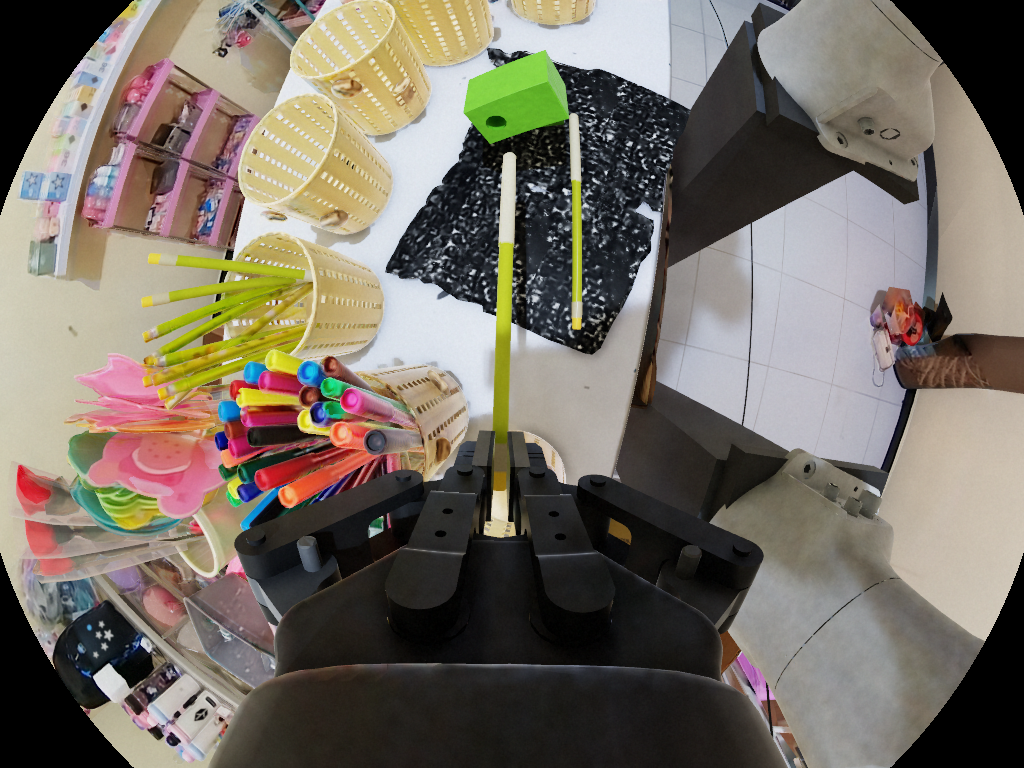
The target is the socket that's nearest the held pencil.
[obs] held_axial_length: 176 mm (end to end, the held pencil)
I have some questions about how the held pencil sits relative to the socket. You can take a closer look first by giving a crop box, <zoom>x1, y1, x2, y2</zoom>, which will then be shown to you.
<zoom>460, 100, 560, 200</zoom>
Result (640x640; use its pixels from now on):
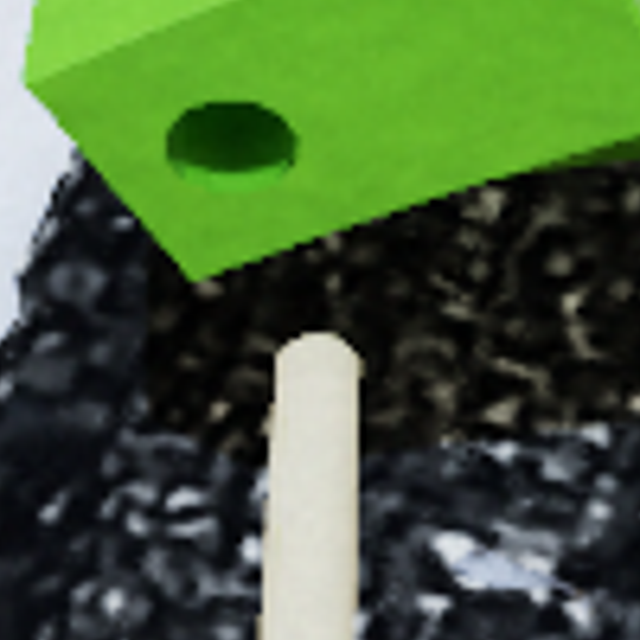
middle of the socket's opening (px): [230, 148]
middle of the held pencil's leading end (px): [318, 353]
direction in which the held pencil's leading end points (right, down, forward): [0.02, -0.98, 0.18]
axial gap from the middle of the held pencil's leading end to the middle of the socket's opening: 30 mm
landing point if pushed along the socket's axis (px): [325, 149]
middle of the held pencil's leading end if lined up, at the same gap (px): [216, 351]
